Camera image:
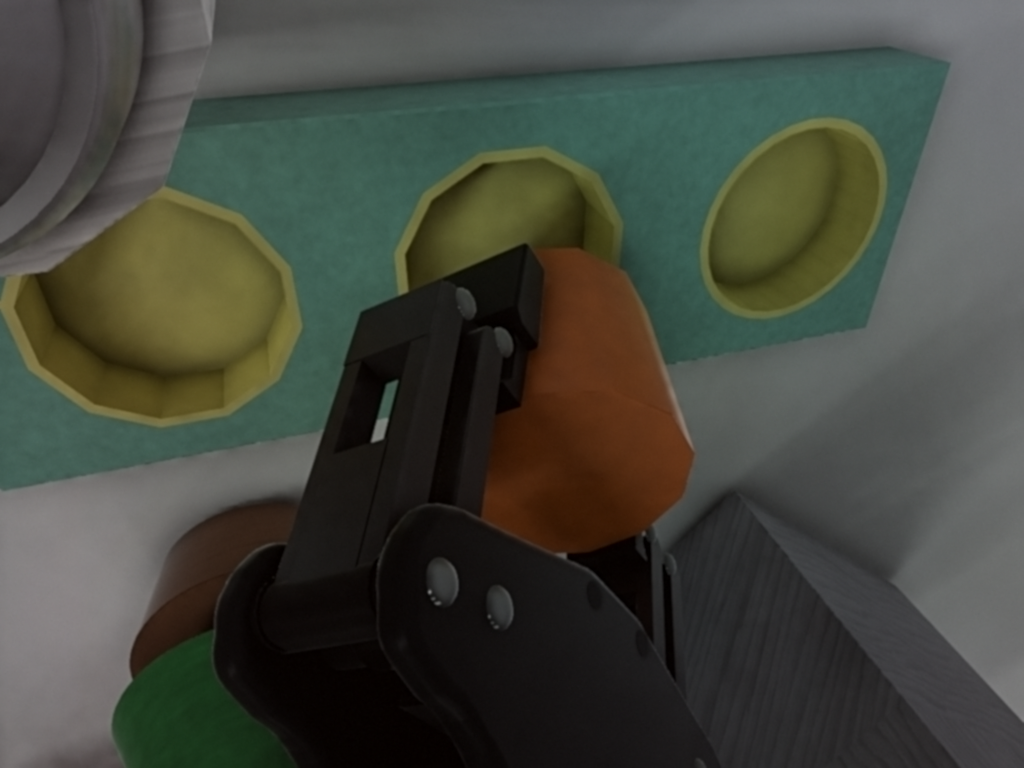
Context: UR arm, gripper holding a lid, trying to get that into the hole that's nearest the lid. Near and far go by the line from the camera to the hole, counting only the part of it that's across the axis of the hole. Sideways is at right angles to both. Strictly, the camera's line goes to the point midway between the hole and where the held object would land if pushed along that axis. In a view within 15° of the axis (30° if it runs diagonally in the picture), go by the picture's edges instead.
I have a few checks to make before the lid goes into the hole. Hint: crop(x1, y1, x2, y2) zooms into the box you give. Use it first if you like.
crop(190, 0, 800, 610)
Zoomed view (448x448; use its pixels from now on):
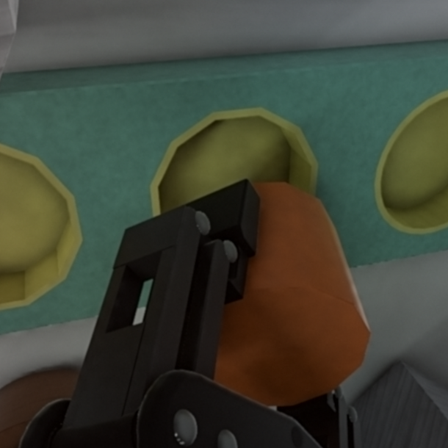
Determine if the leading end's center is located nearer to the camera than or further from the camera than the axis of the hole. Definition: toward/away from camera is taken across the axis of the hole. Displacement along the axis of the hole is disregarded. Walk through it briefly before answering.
Leading end at (259, 245), hole at (237, 195)
Gap along the axis ≈ 11.8 mm
Pushed straight in, it lands at (246, 226)
Its miss has a component of 29.9 px further from the camera
Scale that way ≈ 2.86 px/mm
Offset = 29.9 / 2.86 = 10.5 mm
=> Further
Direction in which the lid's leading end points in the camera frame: [-0.07, -0.68, 0.73]
